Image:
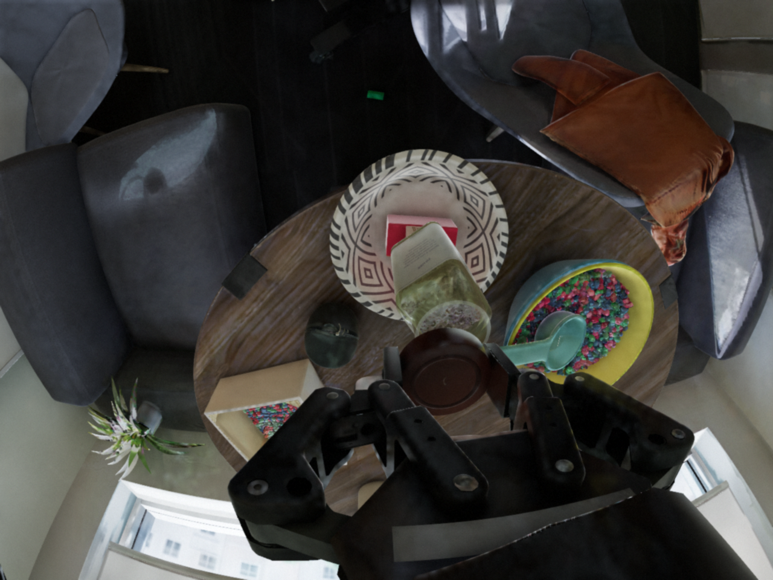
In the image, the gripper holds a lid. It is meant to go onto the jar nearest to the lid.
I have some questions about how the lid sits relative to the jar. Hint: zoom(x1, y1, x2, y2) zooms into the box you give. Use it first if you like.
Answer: zoom(380, 250, 570, 440)
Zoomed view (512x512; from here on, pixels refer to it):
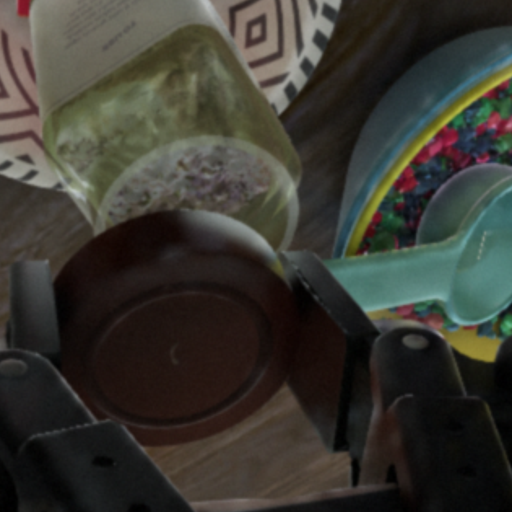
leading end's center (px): (166, 313)
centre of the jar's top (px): (198, 226)
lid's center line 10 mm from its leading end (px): (175, 350)
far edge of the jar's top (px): (217, 302)
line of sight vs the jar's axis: 37.5 degrees
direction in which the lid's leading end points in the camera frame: [-0.04, -0.46, 0.89]
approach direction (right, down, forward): [-0.03, -0.47, 0.88]
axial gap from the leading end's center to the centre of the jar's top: 10.6 mm
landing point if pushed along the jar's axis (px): (157, 277)
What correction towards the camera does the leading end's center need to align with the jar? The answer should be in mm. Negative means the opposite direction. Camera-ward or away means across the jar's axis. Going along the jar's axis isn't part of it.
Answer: 8.8
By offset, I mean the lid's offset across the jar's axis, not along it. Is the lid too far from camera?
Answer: Yes
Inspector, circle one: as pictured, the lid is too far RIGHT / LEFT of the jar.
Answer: Left
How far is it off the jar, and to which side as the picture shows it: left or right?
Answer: 9.9 mm to the left
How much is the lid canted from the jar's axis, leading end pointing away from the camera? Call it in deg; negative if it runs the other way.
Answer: 0.6
